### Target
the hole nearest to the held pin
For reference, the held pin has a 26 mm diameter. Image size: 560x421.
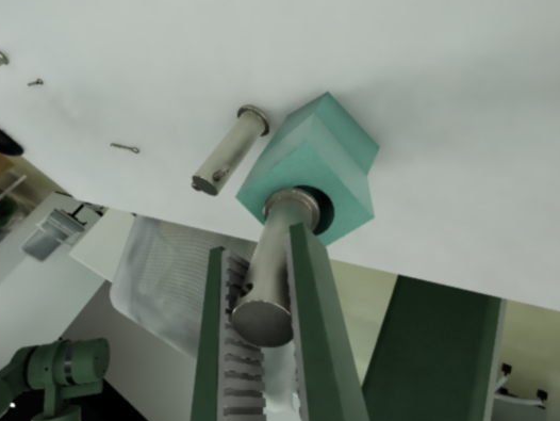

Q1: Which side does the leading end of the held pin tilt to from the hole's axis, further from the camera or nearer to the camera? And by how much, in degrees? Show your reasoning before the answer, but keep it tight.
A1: If it were straight, the held pin would be seen about 32° from end-on
It's seen about 31° from end-on
Its tail end leans 32 - 31 = 1° nearer to the camera, so its leading end points further from the camera
Final answer: further, 1°
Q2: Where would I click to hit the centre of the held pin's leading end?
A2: (291, 211)
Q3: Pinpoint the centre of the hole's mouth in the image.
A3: (304, 212)
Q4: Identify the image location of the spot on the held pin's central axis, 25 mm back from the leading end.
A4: (283, 243)
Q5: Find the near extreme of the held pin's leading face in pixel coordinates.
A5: (296, 187)
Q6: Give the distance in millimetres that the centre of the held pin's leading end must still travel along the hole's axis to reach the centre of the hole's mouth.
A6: 1.9 mm
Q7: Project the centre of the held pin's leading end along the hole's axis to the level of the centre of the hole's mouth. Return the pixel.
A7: (292, 209)
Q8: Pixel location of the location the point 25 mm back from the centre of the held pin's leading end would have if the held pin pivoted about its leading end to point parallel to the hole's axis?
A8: (284, 243)
